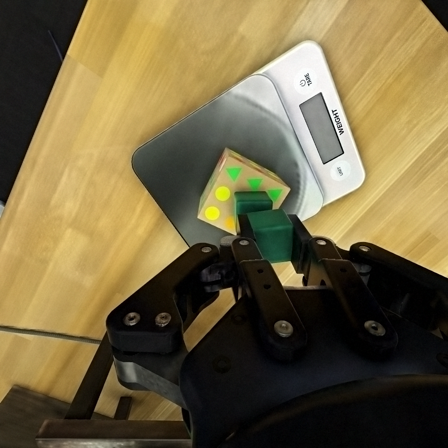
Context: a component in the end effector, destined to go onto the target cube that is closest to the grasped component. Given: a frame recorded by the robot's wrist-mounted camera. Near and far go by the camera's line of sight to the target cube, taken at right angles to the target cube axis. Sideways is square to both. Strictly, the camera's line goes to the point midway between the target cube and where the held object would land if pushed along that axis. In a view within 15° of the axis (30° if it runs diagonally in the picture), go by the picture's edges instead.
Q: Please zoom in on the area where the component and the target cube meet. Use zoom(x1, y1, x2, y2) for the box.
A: zoom(200, 160, 300, 260)
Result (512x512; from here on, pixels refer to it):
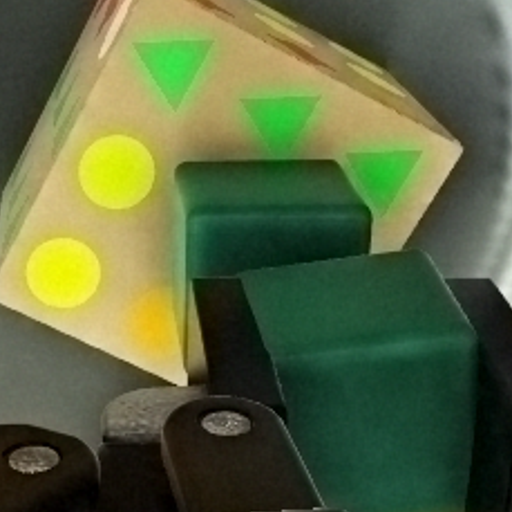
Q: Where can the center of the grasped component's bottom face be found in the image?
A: (333, 344)
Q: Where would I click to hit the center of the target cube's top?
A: (277, 298)
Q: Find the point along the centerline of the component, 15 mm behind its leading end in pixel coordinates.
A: (354, 398)
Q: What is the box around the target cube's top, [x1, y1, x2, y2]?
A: [185, 209, 374, 382]
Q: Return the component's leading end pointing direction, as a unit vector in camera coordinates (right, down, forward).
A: [-0.02, -0.43, 0.90]
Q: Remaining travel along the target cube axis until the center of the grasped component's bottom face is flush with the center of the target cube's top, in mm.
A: 11 mm
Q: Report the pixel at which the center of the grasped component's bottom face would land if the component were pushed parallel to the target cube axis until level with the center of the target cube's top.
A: (319, 313)
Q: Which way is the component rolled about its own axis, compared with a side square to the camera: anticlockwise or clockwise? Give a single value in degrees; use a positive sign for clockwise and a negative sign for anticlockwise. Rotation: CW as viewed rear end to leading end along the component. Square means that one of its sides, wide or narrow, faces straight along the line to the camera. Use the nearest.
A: 15
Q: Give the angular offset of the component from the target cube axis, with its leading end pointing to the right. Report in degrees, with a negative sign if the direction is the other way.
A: 1
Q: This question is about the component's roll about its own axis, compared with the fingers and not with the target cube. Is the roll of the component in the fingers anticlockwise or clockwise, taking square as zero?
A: anticlockwise
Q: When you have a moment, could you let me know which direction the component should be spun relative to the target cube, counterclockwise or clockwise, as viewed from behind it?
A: Clockwise
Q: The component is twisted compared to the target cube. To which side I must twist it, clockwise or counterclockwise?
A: Clockwise
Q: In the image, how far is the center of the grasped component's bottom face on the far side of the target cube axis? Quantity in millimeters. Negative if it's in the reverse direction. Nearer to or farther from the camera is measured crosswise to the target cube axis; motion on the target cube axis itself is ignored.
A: 5
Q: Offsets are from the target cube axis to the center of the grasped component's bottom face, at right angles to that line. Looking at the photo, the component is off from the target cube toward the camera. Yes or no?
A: No
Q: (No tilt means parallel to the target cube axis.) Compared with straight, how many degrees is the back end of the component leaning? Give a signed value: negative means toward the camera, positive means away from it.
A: +2°
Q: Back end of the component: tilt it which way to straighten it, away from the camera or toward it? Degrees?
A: Toward the camera, 2°
